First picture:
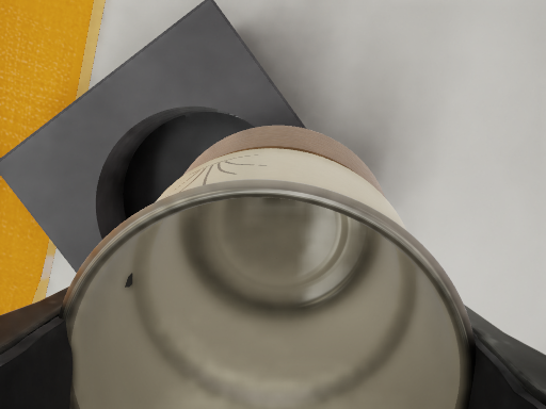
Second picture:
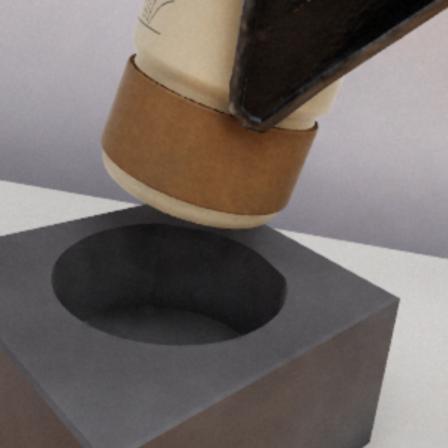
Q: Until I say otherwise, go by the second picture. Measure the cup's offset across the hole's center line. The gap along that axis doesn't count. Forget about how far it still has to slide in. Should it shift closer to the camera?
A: Yes
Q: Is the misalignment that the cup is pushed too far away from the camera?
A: Yes
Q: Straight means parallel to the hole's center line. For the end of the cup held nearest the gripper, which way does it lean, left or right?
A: right
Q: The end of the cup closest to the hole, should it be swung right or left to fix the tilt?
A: It should be swung right.
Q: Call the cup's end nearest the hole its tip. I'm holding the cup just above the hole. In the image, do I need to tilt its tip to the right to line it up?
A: Yes
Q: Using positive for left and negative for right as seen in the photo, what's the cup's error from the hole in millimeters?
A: -1.1 mm
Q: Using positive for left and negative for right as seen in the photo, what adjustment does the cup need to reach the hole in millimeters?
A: +1.1 mm
